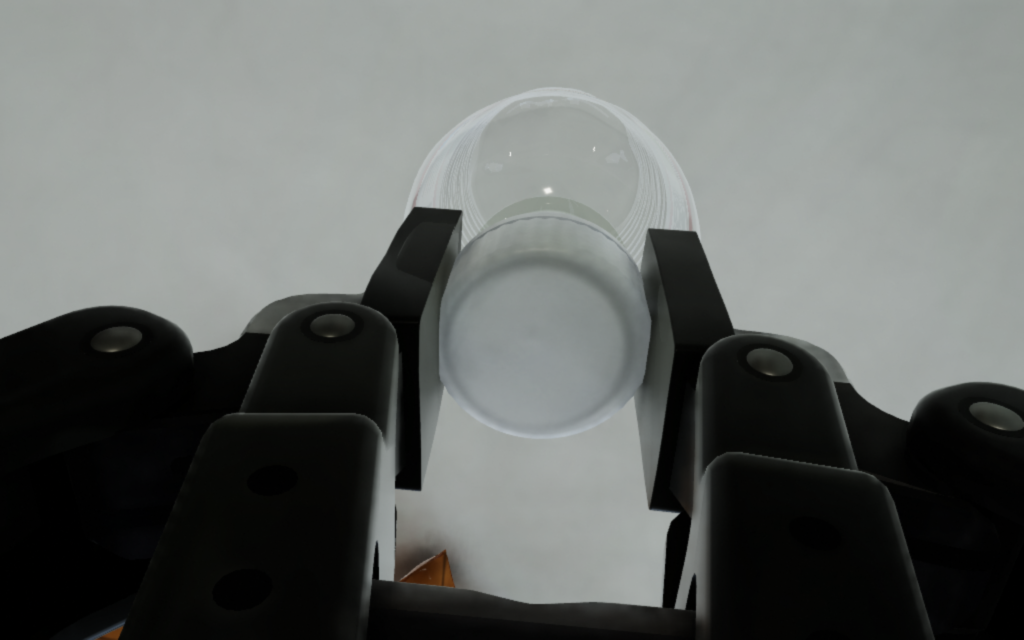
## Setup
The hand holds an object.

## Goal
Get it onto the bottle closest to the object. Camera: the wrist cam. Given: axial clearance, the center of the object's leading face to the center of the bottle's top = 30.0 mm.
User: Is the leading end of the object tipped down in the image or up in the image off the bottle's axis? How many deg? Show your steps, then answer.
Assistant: Leading end at (543,307)
10 mm back along its center line: (542,334)
If it were straight, that would be at (542,327)
The difference has a component of 7.0 px down in the image
At about 7.34 px/mm, that's 7.0 / 7.34 = 1.0 mm
Its rear end leans asin(1.0 / 10) = 6° that way, so its leading end points up in the image
Final answer: 6° up
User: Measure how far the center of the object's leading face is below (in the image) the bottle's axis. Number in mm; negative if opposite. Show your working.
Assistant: Leading end at (543,307), bottle at (547,280)
Gap along the axis ≈ 30.0 mm
Pushed straight on, it lands at (547,263)
Its miss has a component of 17.3 px up in the image
Scale that way ≈ 5.56 px/mm
Offset = 17.3 / 5.56 = 3.1 mm
Final answer: -3.1
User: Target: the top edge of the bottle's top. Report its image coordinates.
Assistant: (548,196)
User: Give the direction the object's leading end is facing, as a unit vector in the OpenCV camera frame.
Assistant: [0.05, -0.36, 0.93]
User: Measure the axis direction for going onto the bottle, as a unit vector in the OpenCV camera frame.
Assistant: [0.06, -0.27, 0.96]
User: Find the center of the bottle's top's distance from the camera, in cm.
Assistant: 15.1 cm
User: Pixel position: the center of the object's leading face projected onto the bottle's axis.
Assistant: (543,328)
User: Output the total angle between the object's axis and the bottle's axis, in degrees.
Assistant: 5
